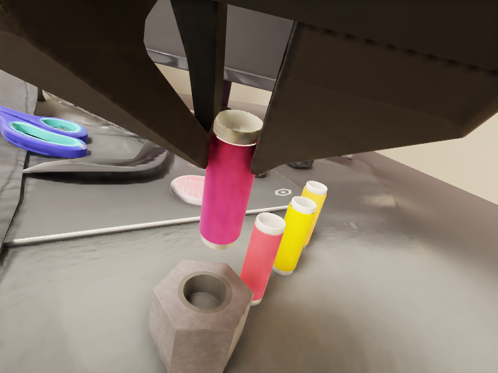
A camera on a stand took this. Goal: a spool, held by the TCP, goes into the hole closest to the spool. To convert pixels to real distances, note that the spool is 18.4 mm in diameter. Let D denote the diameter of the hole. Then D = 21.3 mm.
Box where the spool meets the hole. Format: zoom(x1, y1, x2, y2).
zoom(130, 80, 400, 350)
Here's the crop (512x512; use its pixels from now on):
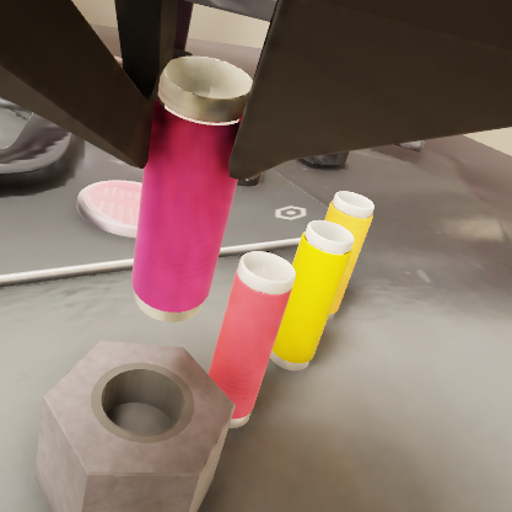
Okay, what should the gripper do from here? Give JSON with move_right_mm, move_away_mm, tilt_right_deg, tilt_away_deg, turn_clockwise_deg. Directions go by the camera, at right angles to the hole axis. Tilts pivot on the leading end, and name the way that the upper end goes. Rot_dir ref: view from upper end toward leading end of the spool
{"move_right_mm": -0.7, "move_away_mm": -4.4, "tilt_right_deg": 1, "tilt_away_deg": 14, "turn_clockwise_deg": 0}
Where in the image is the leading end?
[169, 294]
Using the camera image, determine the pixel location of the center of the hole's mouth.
[143, 399]
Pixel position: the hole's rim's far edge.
[150, 370]
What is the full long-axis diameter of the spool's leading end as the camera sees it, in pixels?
71
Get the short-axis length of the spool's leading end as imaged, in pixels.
54
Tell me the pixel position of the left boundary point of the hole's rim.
[102, 391]
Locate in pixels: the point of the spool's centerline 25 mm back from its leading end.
[183, 216]
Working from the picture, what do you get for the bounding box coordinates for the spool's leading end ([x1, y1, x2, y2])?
[133, 268, 204, 323]
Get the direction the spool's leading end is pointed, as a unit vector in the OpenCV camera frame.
[-0.19, 0.77, 0.62]
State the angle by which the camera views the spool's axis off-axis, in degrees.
41
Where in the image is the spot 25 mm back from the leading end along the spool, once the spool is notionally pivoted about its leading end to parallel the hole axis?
[189, 202]
